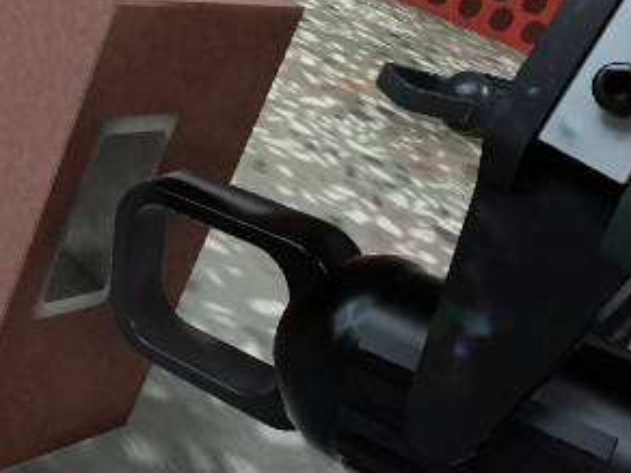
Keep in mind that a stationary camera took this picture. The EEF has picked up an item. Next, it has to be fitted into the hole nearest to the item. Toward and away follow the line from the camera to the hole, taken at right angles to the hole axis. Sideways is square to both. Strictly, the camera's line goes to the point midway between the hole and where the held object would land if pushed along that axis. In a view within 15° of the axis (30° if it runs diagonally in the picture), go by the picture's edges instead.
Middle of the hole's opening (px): (104, 217)
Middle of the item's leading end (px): (131, 247)
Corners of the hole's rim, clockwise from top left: (104, 134), (167, 129), (103, 290), (40, 304)
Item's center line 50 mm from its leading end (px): (426, 384)
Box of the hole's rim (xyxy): [40, 129, 167, 304]
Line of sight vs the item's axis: 54 degrees
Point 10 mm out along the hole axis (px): (143, 254)
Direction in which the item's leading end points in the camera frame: [-0.76, -0.23, 0.61]
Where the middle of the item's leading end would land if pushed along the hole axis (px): (102, 219)
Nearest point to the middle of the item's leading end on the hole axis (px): (134, 245)
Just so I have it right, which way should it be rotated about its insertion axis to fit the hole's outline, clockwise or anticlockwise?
Clockwise
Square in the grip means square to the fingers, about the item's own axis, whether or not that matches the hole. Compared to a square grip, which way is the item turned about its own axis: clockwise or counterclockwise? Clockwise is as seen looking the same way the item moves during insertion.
Counterclockwise
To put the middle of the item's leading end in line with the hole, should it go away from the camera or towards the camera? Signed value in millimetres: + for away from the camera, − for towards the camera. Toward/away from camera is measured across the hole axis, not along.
+0.1
